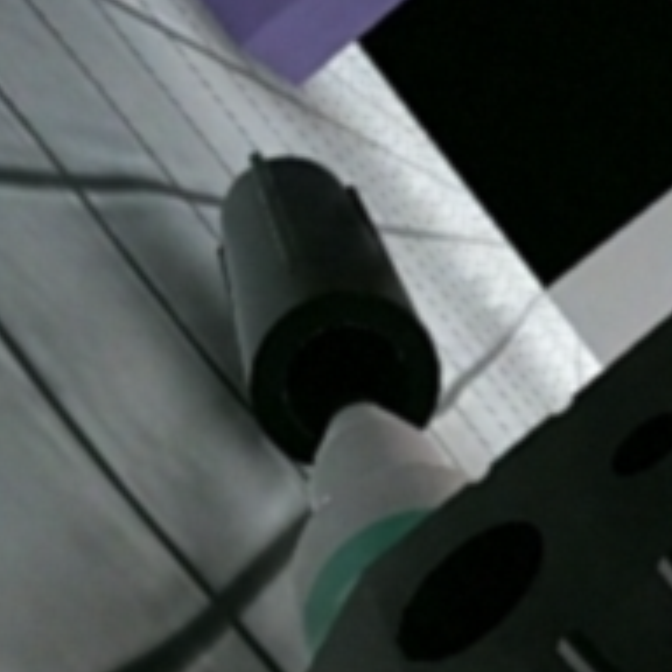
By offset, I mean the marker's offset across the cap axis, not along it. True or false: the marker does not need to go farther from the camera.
False

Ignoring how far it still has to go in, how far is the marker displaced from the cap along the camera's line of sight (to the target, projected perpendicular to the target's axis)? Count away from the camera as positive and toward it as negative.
-0.7 mm

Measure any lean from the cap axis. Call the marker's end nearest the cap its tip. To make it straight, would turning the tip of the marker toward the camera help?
Yes
